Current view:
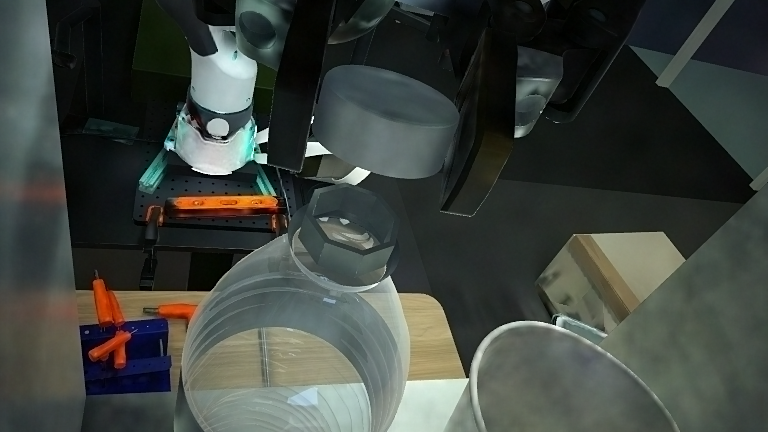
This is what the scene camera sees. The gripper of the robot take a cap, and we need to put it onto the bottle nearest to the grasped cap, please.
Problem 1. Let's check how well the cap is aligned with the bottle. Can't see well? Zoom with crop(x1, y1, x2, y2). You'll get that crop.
crop(190, 40, 450, 300)
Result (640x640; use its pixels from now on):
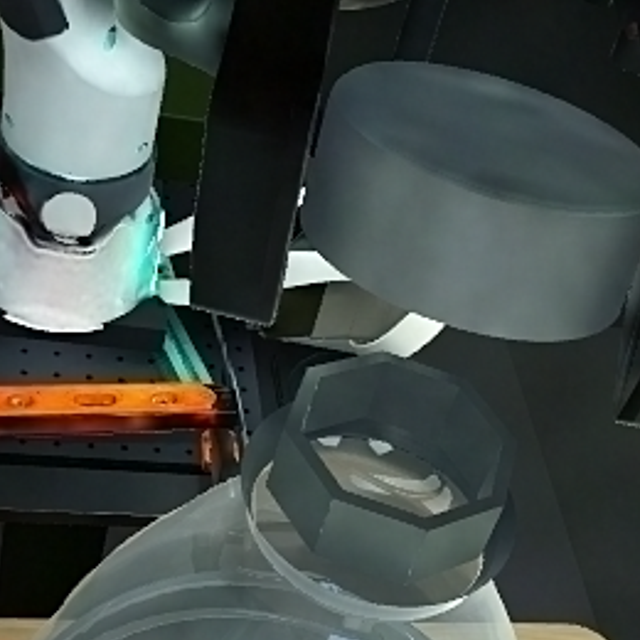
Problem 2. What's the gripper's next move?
Tilt the cap's top 3 degrees to the right and 11 degrees nearer to the camera, pivoting on its lower end. Move the cap 1.8 mm nearer to the camera. Then slide it straight on.
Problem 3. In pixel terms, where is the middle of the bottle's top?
(404, 435)
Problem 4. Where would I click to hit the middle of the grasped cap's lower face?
(462, 255)
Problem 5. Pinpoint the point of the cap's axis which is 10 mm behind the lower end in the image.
(498, 144)
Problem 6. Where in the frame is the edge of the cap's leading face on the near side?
(433, 324)
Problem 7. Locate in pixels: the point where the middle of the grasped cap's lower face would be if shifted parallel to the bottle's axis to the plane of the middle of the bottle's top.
(399, 419)
